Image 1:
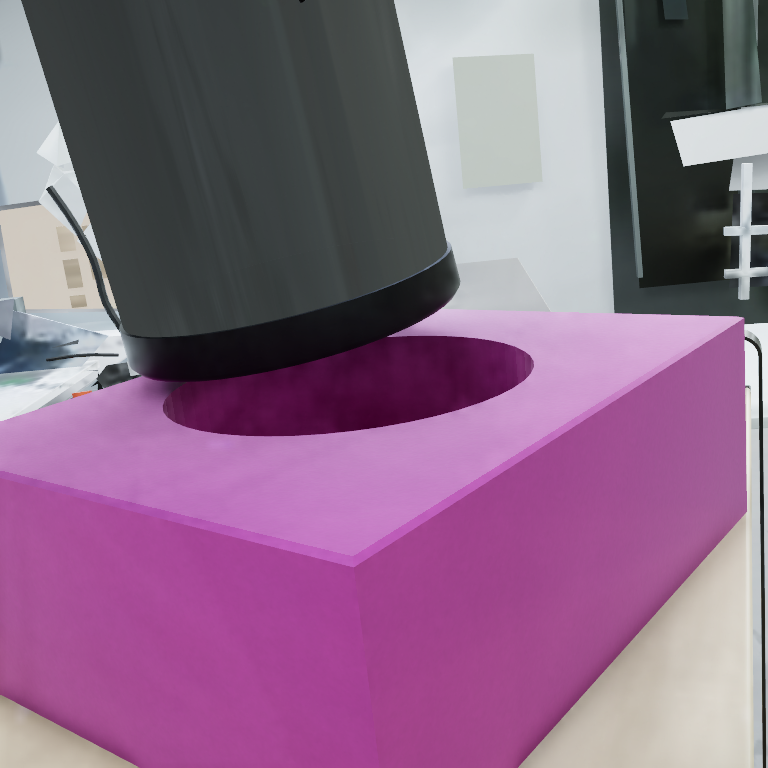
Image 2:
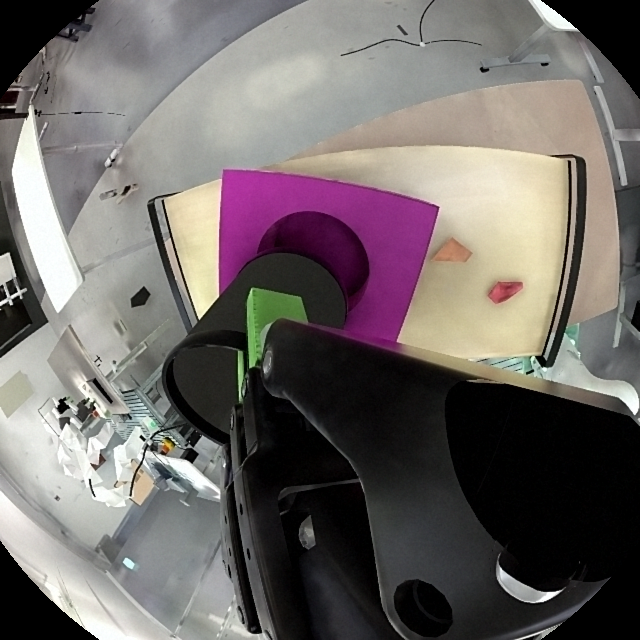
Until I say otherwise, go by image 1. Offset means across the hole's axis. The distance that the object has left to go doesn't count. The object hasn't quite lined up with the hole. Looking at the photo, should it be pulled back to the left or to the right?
It should be pulled back to the right.
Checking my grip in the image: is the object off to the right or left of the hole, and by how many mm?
Left, 10.2 mm
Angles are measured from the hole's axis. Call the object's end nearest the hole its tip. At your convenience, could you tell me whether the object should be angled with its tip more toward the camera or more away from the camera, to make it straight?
Toward
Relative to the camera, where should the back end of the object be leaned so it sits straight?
Away from the camera
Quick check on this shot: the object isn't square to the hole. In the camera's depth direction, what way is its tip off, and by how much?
Away from the camera, 3°
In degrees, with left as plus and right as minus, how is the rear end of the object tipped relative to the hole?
+7°
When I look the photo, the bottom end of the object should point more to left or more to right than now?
left
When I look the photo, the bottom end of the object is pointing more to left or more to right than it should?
right
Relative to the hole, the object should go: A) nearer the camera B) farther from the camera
A
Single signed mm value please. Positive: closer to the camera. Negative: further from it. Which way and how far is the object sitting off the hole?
-21.2
